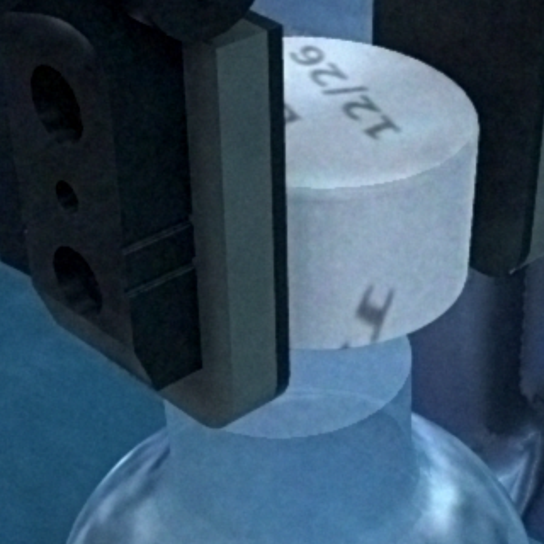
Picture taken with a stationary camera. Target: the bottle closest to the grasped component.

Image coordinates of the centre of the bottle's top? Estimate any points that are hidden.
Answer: [287, 356]

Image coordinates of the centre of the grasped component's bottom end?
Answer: [307, 261]

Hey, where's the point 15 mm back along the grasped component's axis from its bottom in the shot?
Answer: [309, 124]

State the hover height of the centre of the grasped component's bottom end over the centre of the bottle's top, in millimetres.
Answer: 11 mm

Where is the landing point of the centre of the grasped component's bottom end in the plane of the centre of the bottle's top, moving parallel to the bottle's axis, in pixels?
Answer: [312, 346]

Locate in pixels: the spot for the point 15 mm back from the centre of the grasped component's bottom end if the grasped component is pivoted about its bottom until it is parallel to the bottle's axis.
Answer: [300, 128]

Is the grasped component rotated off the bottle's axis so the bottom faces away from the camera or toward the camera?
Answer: Toward

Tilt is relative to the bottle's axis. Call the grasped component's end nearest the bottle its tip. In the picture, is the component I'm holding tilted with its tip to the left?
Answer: Yes

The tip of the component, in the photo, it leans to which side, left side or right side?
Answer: left

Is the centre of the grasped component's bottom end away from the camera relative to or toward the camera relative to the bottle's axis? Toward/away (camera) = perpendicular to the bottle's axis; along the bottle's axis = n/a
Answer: Away
